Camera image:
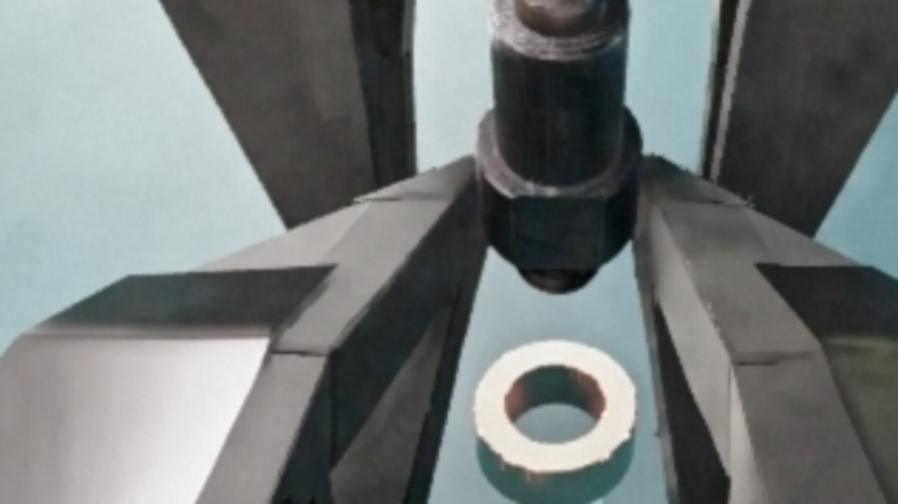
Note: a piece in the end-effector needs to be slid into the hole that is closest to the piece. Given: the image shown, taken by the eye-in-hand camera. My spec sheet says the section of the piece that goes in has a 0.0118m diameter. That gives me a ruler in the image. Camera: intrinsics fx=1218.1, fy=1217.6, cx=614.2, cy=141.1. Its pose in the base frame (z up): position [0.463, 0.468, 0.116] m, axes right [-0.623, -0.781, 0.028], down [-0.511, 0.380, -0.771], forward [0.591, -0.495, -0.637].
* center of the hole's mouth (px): (555, 402)
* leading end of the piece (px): (557, 262)
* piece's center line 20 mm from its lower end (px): (557, 172)
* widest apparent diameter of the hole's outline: 100 px
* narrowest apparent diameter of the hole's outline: 80 px
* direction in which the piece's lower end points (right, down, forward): [-0.04, 0.63, 0.77]
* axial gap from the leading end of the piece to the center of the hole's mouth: 32 mm
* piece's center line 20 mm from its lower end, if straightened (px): (556, 149)
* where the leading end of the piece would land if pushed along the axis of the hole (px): (557, 411)
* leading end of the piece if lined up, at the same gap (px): (554, 254)

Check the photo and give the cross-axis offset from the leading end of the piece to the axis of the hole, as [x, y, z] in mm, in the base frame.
[1.4, -0.7, 0.0]

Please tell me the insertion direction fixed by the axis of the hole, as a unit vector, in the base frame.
[0.00, 0.00, -1.00]

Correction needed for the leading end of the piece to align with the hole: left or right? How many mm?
0 mm

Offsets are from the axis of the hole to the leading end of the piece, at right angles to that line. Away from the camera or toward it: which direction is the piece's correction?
Away from the camera.

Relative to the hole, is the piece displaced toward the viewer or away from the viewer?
Toward the viewer

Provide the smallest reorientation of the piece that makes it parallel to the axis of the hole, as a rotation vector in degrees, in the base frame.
[6, 9, 0]

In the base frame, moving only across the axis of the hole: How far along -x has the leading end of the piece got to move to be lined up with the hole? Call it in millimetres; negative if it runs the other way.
-1

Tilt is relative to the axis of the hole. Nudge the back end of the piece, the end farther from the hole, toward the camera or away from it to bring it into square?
Away from it

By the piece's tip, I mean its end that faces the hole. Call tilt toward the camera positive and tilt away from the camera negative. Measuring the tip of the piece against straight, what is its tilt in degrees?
-11°
